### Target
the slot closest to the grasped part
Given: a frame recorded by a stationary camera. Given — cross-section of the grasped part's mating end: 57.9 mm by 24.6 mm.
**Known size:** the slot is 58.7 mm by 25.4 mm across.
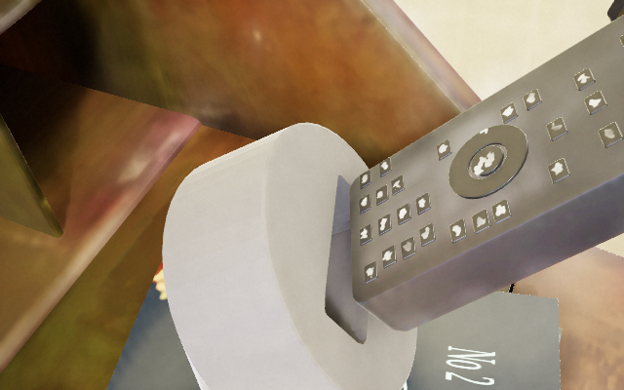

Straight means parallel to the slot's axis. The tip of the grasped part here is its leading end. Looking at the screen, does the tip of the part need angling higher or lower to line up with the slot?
Higher
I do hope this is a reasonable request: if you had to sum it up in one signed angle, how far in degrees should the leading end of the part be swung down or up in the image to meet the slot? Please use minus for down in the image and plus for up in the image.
+10°
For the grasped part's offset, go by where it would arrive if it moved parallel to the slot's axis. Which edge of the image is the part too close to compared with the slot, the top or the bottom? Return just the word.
bottom
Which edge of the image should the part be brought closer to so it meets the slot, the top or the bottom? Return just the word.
top
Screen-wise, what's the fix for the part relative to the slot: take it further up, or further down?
Take it further up on the screen.
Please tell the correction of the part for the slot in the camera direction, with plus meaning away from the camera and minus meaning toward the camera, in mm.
-5 mm
